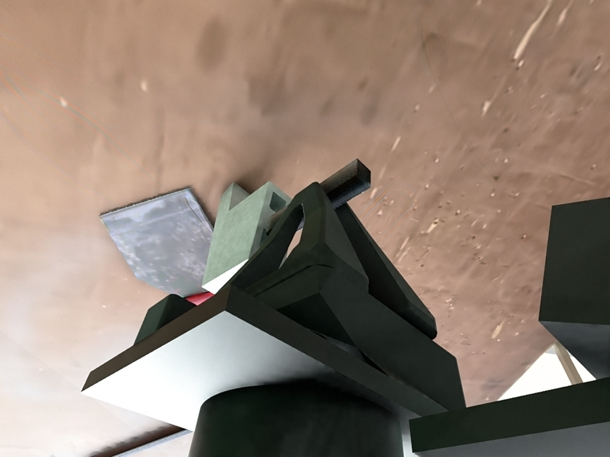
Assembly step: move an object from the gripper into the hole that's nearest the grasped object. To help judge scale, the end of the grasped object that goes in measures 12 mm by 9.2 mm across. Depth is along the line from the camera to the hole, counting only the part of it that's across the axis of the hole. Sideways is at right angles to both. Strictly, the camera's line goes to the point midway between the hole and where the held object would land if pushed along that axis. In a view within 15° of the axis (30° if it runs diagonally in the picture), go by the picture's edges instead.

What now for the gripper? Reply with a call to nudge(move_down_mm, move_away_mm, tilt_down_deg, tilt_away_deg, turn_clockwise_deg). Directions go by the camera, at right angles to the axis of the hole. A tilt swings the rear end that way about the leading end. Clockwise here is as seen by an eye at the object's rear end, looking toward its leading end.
nudge(3.8, -4.0, 0, 1, 1)
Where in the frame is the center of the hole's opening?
[268, 242]
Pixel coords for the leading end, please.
[274, 230]
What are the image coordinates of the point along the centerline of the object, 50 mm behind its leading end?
[351, 183]
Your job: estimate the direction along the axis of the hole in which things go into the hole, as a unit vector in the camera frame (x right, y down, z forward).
[-0.70, 0.42, 0.57]
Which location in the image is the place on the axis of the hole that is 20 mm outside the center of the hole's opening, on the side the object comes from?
[296, 225]
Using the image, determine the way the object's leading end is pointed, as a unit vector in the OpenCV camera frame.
[-0.70, 0.40, 0.59]
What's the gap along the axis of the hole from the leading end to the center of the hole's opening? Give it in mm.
4.0 mm
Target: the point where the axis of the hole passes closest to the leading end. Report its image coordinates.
[274, 239]
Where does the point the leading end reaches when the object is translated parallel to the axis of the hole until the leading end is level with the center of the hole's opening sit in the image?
[269, 233]
